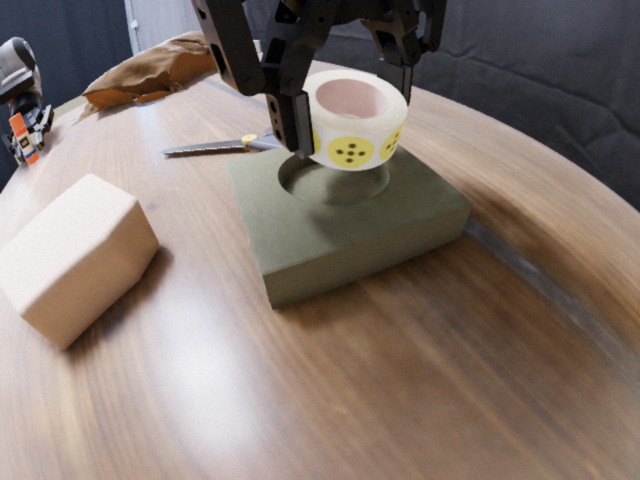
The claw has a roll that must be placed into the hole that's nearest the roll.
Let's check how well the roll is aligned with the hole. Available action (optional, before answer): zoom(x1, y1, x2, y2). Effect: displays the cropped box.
zoom(170, 30, 420, 280)
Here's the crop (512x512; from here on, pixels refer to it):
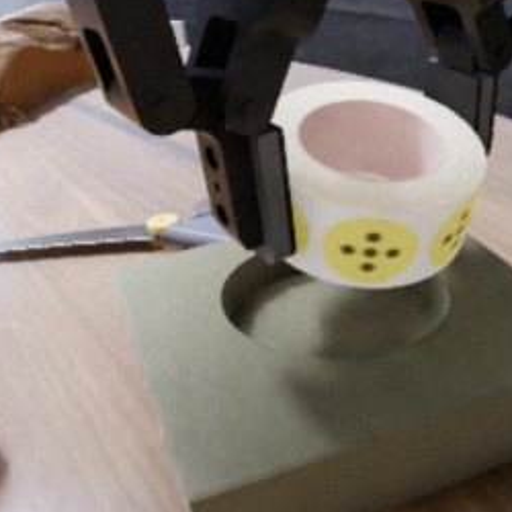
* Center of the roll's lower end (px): (360, 210)
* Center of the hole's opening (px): (335, 288)
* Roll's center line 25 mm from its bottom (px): (370, 143)
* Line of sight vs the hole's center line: 58.8°
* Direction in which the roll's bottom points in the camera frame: [-0.05, 0.45, 0.89]
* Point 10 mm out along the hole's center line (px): (335, 258)
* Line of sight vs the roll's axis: 49.2°
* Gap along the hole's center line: 18 mm
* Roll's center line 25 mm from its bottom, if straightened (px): (362, 131)
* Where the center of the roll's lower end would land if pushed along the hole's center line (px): (358, 262)

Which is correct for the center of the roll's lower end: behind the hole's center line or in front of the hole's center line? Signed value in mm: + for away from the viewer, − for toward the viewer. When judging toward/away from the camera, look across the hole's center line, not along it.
16

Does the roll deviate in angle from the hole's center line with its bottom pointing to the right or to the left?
Left

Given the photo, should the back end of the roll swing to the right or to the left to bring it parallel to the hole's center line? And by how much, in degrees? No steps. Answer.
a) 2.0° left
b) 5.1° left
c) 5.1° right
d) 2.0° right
b

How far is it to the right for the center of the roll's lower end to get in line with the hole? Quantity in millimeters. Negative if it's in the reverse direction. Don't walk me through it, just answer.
-7

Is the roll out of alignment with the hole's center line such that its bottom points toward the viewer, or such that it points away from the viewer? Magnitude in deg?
Away, 17.6°

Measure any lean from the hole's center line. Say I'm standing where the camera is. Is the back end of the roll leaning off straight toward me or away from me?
Toward
